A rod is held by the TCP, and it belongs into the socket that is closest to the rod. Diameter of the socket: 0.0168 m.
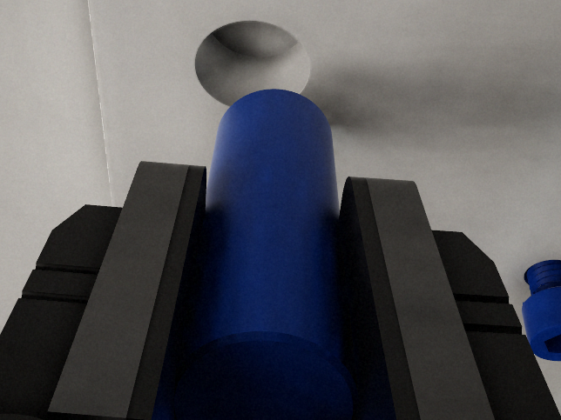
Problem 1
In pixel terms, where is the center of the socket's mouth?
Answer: (252, 69)
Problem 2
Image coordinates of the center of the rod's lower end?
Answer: (274, 140)
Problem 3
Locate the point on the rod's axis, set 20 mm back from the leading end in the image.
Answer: (271, 218)
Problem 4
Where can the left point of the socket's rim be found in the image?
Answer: (195, 64)
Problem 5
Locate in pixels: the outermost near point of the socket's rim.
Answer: (255, 21)
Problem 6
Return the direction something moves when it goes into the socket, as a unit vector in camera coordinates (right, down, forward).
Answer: [0.06, -0.72, 0.69]
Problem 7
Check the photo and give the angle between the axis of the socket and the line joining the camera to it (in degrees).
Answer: 39.0
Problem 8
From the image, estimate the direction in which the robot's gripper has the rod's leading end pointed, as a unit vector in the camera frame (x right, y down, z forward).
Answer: [0.04, -0.49, 0.87]
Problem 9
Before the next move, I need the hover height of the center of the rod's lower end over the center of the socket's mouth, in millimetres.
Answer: 11.9
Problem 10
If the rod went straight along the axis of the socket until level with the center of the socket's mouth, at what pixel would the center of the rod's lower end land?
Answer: (277, 85)
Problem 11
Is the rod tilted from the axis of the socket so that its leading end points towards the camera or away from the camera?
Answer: Away
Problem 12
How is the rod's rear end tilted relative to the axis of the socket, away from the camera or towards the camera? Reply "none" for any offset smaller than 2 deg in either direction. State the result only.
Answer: Towards
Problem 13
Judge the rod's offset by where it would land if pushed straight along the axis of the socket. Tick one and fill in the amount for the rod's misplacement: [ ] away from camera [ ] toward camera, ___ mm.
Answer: Away from camera, 2.8 mm
